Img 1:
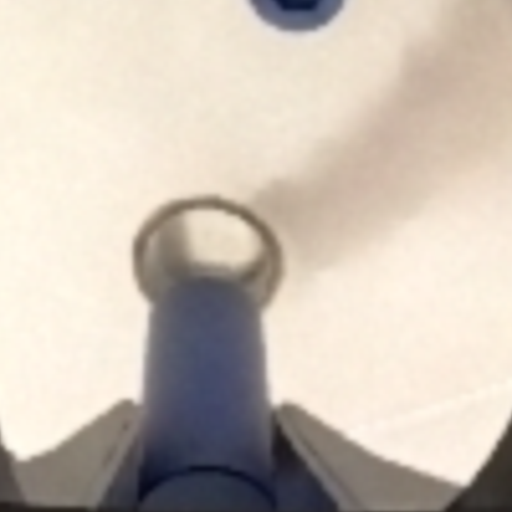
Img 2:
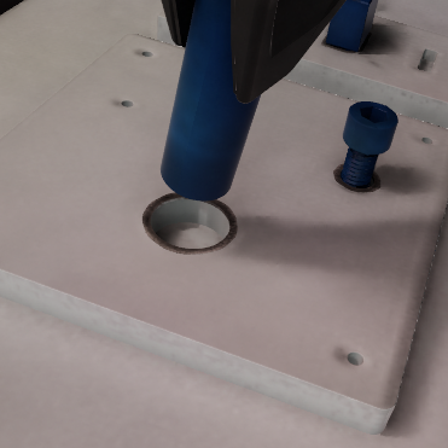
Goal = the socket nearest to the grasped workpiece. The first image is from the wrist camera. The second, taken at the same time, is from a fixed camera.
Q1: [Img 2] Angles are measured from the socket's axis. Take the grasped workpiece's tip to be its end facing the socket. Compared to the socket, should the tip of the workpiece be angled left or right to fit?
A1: Right.
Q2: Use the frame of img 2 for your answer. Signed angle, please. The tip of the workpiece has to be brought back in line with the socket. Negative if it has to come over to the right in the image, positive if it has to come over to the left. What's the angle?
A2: -7°
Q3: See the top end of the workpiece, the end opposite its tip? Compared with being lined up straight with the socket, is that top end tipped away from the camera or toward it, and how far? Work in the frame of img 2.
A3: Toward the camera, 7 degrees.
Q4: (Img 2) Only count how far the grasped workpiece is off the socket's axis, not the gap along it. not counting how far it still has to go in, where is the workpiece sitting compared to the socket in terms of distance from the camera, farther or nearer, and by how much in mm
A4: nearer, 3 mm
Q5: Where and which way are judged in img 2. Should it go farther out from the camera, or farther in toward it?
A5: Farther out from the camera, 3 mm.
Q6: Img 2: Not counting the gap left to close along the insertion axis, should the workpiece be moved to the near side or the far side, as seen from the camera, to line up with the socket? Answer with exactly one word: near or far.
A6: far
